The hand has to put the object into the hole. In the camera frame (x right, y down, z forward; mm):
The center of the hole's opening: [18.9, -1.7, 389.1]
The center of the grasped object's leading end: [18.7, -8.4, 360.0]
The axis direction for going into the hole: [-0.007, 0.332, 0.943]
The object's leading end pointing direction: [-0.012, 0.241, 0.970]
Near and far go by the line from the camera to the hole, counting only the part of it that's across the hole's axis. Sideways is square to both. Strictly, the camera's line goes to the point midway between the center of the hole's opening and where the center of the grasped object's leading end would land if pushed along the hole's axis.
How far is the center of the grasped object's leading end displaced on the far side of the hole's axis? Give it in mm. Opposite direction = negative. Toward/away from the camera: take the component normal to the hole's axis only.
-3
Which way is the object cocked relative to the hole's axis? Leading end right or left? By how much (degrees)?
Left, 1.2 degrees
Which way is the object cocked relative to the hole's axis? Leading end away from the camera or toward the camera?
Away
